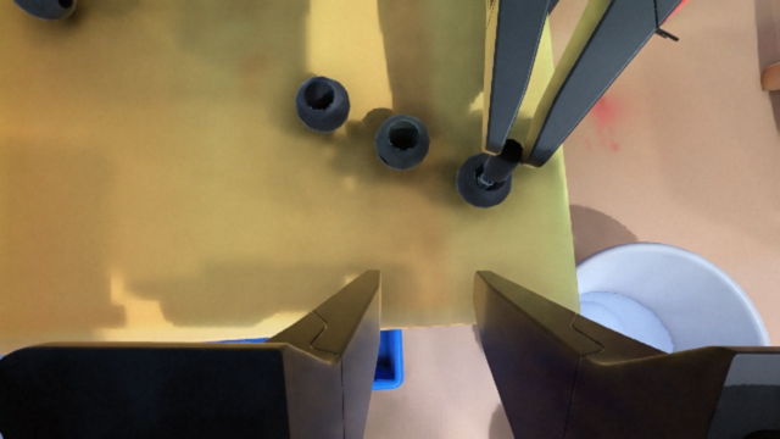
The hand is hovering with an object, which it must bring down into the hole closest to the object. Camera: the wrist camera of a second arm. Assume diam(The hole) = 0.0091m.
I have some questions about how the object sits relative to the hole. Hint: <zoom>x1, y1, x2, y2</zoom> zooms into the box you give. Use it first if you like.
<zoom>390, 100, 520, 230</zoom>
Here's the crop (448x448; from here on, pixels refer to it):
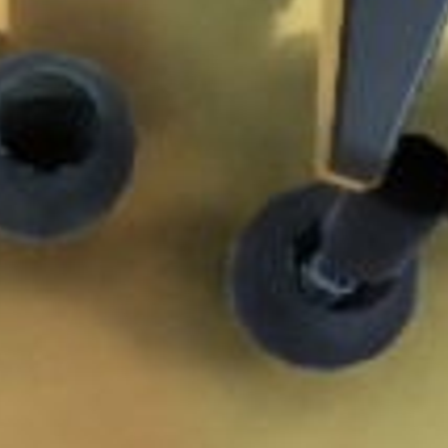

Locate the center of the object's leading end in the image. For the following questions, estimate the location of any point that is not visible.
(364, 243)

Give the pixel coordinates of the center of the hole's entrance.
(343, 260)

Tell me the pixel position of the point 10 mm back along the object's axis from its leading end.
(401, 189)

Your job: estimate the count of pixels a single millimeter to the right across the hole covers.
11.2

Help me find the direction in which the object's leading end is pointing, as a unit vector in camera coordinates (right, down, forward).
[-0.02, 0.30, 0.95]

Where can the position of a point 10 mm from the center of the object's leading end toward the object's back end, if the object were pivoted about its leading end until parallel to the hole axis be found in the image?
(402, 215)

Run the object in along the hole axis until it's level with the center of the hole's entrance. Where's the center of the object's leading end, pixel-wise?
(347, 256)

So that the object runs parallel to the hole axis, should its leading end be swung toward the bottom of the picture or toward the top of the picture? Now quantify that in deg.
up, 12°

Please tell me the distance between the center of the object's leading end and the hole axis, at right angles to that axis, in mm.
0.4 mm
